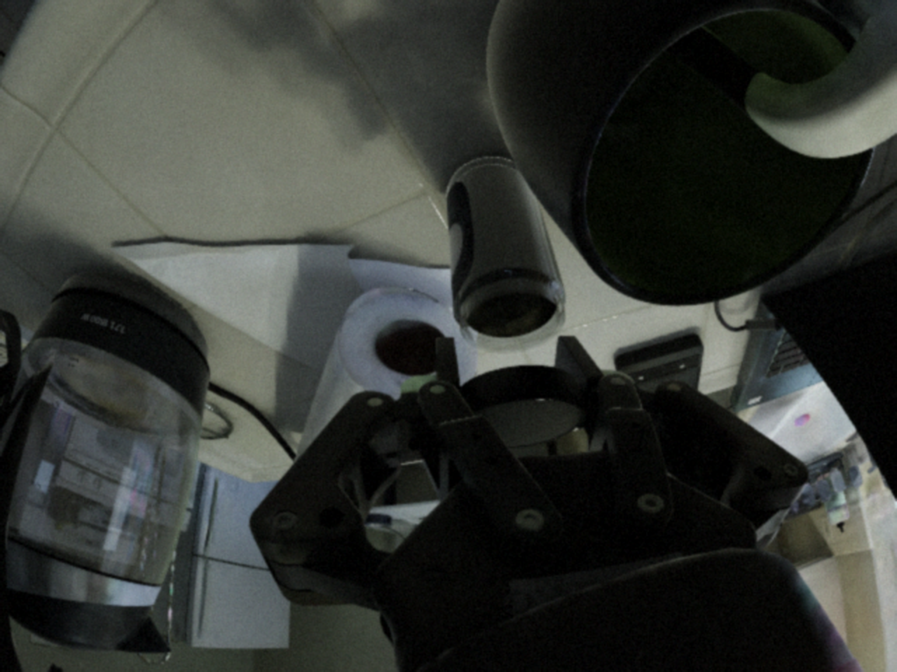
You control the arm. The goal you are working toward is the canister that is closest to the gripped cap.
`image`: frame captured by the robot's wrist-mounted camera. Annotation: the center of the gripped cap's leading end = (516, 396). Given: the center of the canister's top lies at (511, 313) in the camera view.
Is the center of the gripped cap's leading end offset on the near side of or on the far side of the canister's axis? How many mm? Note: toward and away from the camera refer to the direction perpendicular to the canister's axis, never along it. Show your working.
Leading end at (516, 396), canister at (511, 313)
Gap along the axis ≈ 30.9 mm
Pushed straight on, it lands at (506, 326)
Its miss has a component of 12.3 px to the far side
Scale that way ≈ 1.55 px/mm
Offset = 12.3 / 1.55 = 7.9 mm
Answer: far side, 7.9 mm
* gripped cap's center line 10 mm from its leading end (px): (519, 422)
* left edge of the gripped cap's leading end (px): (454, 404)
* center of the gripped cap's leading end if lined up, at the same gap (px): (522, 385)
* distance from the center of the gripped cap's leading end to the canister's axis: 8.3 mm
